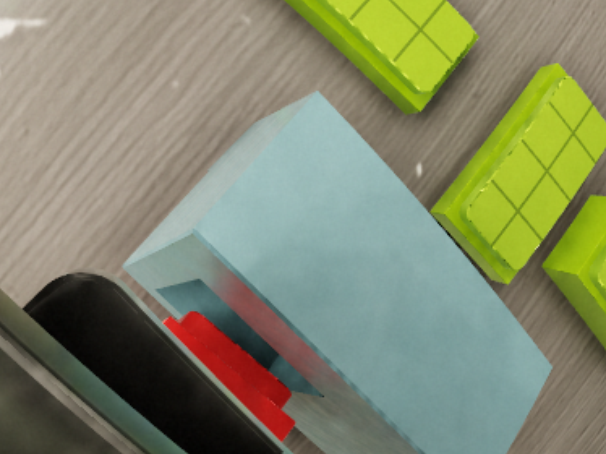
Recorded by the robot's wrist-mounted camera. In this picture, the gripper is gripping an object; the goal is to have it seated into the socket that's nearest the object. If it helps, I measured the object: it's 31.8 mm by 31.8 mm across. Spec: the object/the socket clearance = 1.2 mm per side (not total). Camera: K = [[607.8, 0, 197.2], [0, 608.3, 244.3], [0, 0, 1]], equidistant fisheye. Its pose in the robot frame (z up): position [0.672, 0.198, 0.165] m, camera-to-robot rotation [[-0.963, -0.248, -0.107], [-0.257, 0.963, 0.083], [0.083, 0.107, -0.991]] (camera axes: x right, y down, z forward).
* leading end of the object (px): (229, 356)
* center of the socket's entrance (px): (232, 339)
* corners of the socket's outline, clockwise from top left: (154, 289), (199, 278), (325, 397), (256, 383)
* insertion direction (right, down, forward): [0.63, -0.71, 0.30]
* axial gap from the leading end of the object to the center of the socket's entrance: 3 mm
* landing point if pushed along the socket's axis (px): (237, 346)
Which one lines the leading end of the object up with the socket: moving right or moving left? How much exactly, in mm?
2 mm left
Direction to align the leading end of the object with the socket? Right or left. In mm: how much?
2 mm left
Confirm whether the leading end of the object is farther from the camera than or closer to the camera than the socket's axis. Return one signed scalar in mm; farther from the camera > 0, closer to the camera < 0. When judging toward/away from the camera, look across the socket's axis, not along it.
+2
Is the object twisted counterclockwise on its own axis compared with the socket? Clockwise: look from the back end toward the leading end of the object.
yes
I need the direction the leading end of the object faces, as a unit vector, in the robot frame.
[-0.46, -0.82, -0.35]
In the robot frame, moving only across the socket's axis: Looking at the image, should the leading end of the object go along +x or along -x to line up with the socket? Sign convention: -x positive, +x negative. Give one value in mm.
-2
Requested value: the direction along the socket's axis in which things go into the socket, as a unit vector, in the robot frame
[-0.46, -0.83, -0.32]
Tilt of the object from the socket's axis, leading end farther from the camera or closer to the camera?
farther
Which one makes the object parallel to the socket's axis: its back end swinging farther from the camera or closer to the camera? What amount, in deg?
1.7° farther
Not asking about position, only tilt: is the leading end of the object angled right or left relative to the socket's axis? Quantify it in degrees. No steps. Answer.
0.7° left
